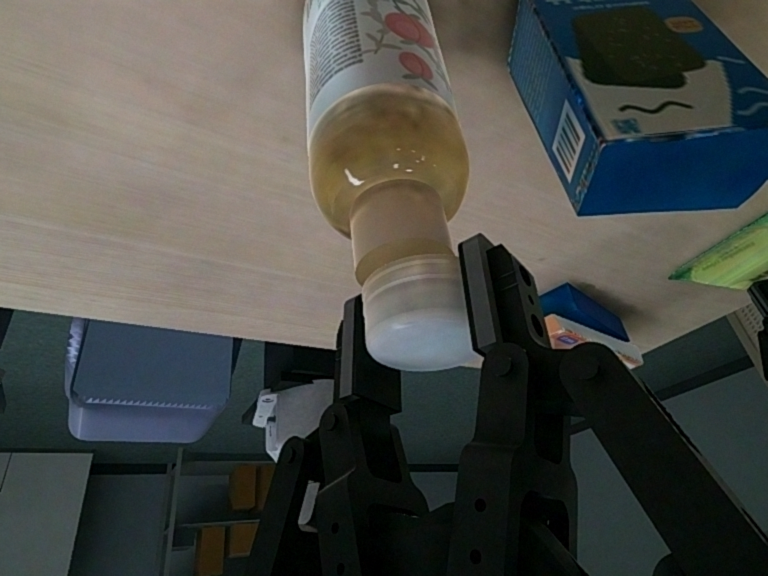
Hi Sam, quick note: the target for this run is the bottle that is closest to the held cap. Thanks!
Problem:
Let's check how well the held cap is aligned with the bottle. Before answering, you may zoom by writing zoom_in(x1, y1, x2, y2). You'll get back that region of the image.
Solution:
zoom_in(270, 200, 530, 460)
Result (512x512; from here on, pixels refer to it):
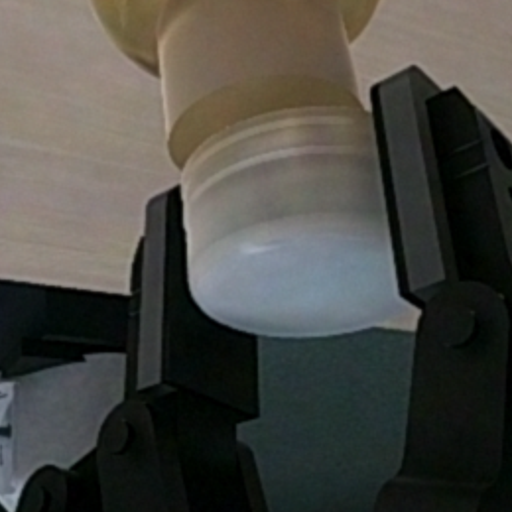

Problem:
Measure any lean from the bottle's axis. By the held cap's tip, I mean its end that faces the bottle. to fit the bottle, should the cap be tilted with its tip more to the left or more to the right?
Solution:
left

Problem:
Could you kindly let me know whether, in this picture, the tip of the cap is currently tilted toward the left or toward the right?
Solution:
The tip is tilted toward the right.

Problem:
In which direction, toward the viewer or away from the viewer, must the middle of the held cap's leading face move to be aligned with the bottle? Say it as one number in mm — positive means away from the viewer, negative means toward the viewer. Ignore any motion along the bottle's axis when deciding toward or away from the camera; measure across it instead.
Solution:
+3.3

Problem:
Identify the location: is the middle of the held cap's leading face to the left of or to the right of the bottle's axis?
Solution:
Right

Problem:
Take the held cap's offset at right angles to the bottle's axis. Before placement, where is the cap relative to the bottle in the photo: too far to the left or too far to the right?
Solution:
It's too far to the right.
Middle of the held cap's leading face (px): (304, 178)
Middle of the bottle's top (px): (267, 137)
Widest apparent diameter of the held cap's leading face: 249 px
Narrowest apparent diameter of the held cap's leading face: 129 px
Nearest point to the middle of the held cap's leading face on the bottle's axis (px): (277, 193)
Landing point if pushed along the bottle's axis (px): (293, 122)
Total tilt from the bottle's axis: 3.9°
